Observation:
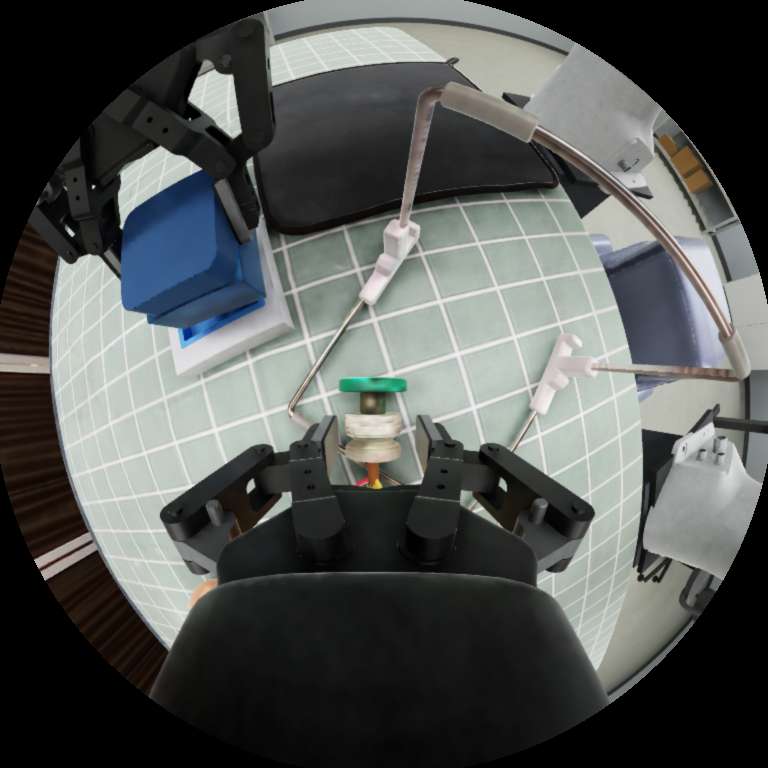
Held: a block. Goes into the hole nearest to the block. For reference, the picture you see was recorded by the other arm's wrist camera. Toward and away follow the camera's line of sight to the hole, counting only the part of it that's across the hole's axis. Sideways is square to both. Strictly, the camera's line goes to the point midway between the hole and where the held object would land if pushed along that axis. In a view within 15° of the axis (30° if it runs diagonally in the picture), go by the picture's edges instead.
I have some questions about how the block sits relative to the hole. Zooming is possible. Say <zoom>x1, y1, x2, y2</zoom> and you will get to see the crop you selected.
<zoom>130, 180, 360, 410</zoom>
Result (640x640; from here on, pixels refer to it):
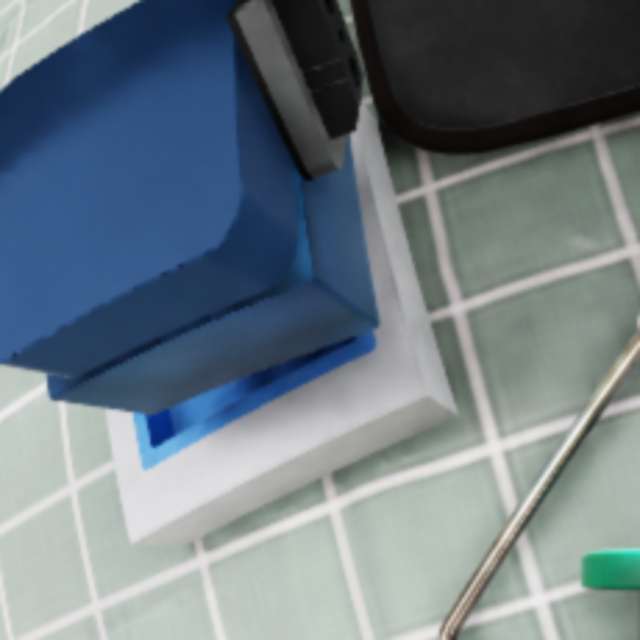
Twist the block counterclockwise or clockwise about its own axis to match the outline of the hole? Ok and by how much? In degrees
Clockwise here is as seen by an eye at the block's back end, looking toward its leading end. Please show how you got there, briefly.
Across its leading end, its midline runs from [134, 295] to [359, 200]
Matched to the hole, that would run from [136, 307] to [357, 189]
So it's rolled about 6° clockwise
Answer: 6° counterclockwise
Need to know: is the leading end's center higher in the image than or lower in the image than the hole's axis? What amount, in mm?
9.4 mm higher
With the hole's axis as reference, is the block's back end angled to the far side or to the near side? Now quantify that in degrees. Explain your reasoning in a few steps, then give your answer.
Leading end at [238, 247]
50 mm back along its center line: [118, 171]
If it were straight, that would be at [107, 152]
The difference has a component of 17.8 px to the near side
At about 2.86 px/mm, that's 17.8 / 2.86 = 6.2 mm
Its back end leans asin(6.2 / 50) = 7° that way, so its leading end points to the far side
Answer: 7° to the near side
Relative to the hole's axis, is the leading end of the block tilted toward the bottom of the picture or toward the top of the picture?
Up
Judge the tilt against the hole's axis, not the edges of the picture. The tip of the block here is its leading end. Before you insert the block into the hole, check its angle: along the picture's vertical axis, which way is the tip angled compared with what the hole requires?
Up
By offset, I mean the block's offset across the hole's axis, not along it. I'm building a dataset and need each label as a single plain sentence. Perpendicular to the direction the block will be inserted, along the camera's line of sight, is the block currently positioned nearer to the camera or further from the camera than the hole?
It is positioned nearer to the camera.
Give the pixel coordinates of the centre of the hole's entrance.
[224, 285]
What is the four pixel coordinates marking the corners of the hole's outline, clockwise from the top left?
[124, 245], [311, 133], [357, 339], [151, 450]
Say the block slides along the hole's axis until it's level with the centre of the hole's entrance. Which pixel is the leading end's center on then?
[267, 268]
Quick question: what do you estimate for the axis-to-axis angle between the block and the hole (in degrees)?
7
